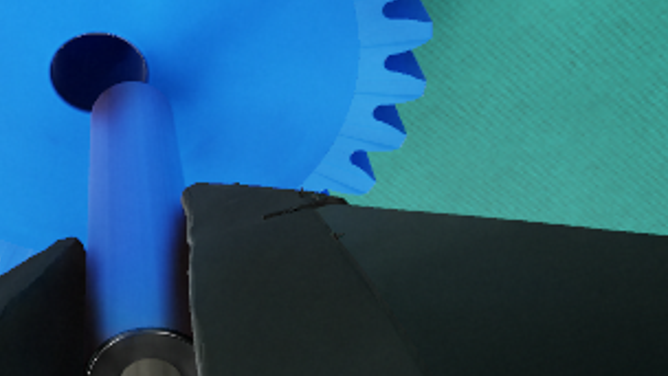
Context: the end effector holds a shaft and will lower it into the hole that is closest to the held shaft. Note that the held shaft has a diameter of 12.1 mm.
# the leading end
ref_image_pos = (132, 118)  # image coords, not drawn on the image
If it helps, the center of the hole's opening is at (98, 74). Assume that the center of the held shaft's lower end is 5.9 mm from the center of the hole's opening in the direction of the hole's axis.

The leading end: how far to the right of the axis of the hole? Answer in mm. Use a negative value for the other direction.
+5
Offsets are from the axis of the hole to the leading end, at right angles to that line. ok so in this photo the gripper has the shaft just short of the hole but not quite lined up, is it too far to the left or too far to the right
too far to the right
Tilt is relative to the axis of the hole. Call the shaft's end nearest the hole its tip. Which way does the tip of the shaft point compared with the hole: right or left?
Left
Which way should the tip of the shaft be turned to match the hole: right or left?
Right
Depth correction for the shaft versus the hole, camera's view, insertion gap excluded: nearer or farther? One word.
nearer
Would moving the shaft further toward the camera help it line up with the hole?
Yes
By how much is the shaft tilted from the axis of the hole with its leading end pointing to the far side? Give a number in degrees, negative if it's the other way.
+11
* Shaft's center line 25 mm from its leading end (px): (138, 211)
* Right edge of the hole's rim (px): (145, 76)
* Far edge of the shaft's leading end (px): (130, 155)
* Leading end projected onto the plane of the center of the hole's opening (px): (132, 94)
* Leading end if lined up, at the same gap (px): (97, 98)
